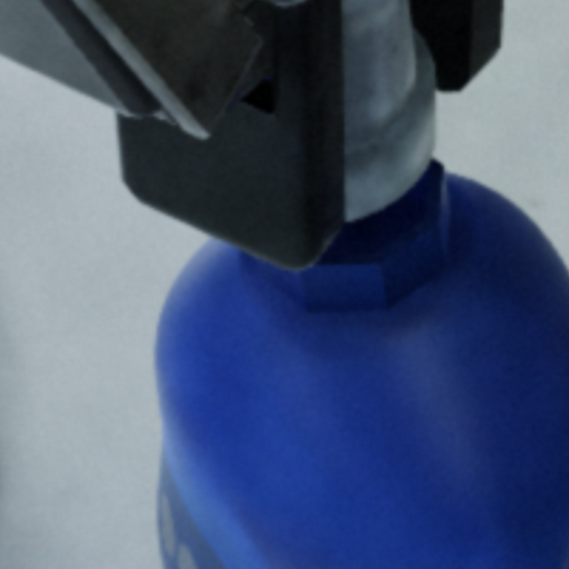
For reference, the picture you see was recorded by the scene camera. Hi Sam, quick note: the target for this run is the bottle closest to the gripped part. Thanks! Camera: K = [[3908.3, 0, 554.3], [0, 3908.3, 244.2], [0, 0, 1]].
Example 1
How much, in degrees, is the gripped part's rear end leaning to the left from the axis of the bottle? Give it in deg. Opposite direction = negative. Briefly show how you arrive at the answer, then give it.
Bottom at (308, 139)
10 mm back along its center line: (305, 64)
If it were straight, that would be at (294, 64)
The difference has a component of 10.7 px to the right
At about 10.59 px/mm, that's 10.7 / 10.59 = 1.0 mm
Its rear end leans asin(1.0 / 10) = 6° that way, so its bottom points to the left
Answer: -6
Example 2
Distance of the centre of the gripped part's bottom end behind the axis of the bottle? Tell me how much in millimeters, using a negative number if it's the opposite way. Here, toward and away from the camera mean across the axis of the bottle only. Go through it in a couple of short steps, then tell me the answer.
Bottom at (308, 139), bottle at (346, 194)
Gap along the axis ≈ 4.7 mm
Pushed straight on, it lands at (314, 173)
Its miss has a component of 25.9 px away from the viewer
Scale that way ≈ 7.26 px/mm
Offset = 25.9 / 7.26 = 3.6 mm
Answer: 3.6
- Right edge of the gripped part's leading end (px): (435, 126)
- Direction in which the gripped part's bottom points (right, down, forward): [-0.02, 0.69, 0.73]
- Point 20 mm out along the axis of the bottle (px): (320, 44)
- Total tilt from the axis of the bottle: 6°
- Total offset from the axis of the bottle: 4.5 mm
